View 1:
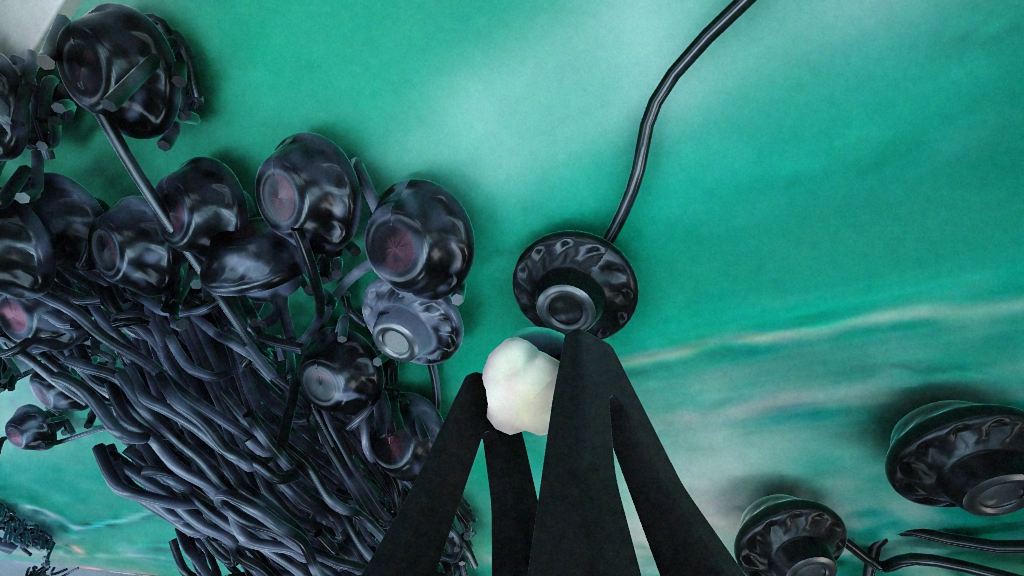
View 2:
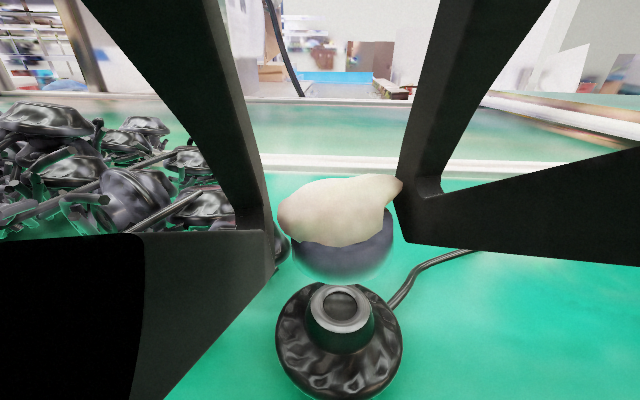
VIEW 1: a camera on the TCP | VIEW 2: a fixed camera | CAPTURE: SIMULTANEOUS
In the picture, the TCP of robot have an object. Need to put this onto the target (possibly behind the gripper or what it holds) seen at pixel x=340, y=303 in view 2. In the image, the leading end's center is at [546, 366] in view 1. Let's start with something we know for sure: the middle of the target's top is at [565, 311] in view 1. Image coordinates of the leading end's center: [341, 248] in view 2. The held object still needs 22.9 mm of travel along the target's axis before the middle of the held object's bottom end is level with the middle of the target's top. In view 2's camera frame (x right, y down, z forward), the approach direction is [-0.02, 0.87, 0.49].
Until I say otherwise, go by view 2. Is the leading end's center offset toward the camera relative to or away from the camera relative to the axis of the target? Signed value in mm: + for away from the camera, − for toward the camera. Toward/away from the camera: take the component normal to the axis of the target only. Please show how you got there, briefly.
View 2: leading end at [341, 248], target at [340, 303]
View 1: leading end at [546, 366], target at [565, 311]
Let g be the gap along the axis, d the offset away from view 2's camera, and s the offset to the right in view 2
s ≈ -0.9 mm
In view 2 it looks 12.8 mm out along the axis: 0.62 g + 0.78 d + 0.01 s = 12.8
In view 1 it looks 15.2 mm out along the axis: 0.59 g - 0.65 d - 0.48 s = 15.2
Solving: g = 23.0 mm, d = -1.9 mm
Answer: -1.9

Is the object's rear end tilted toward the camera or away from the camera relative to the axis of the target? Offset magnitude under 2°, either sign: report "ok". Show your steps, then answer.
Leading end at [341, 248]
10 mm back along its center line: [340, 213]
If it were straight, that would be at [344, 214]
The difference has a component of 1.1 px away from the camera
At about 2.31 px/mm, that's 1.1 / 2.31 = 0.5 mm
Its rear end leans asin(0.5 / 10) = 3° that way, so its leading end points toward the camera
Answer: away

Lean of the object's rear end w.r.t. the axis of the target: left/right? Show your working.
Leading end at [341, 248]
10 mm back along its center line: [340, 213]
If it were straight, that would be at [344, 214]
The difference has a component of 4.2 px left
At about 4.32 px/mm, that's 4.2 / 4.32 = 1.0 mm
Its rear end leans asin(1.0 / 10) = 6° that way, so its leading end points right
Answer: left
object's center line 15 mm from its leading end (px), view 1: [524, 406]
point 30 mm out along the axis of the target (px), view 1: [540, 379]
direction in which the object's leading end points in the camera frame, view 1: [0.40, -0.48, 0.78]
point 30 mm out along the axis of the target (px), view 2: [347, 221]
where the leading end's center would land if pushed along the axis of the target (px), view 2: [336, 308]
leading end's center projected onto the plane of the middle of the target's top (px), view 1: [564, 317]
